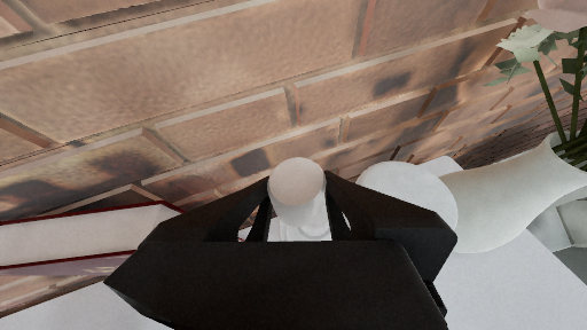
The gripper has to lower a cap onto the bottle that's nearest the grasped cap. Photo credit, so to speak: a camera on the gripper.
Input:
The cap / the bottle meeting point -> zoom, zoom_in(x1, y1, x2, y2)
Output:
zoom_in(250, 130, 370, 250)
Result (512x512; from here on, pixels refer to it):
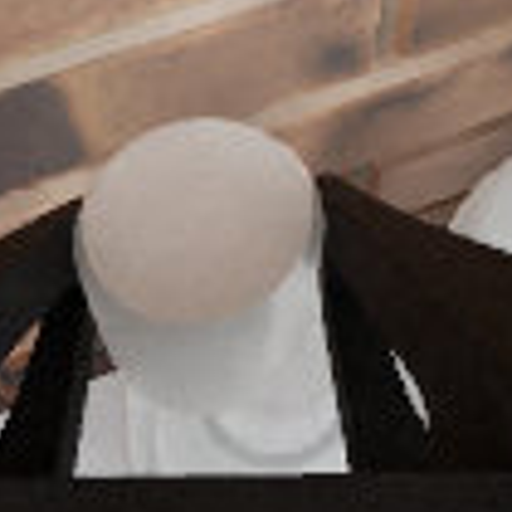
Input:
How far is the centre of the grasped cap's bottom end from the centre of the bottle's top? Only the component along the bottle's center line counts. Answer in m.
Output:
Unclear from this far: about 0.0160 to 0.0320 m. A closer look would settle it.
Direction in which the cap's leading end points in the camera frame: [0.08, 0.60, 0.79]
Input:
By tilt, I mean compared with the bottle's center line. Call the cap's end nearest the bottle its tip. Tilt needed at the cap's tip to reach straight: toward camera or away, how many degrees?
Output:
Away, 4°
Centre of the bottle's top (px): [273, 337]
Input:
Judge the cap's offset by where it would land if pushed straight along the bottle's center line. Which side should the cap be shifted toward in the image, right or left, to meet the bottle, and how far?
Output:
Right, 11.1 mm
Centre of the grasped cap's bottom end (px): [207, 304]
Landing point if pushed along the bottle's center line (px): [215, 340]
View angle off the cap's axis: 25°
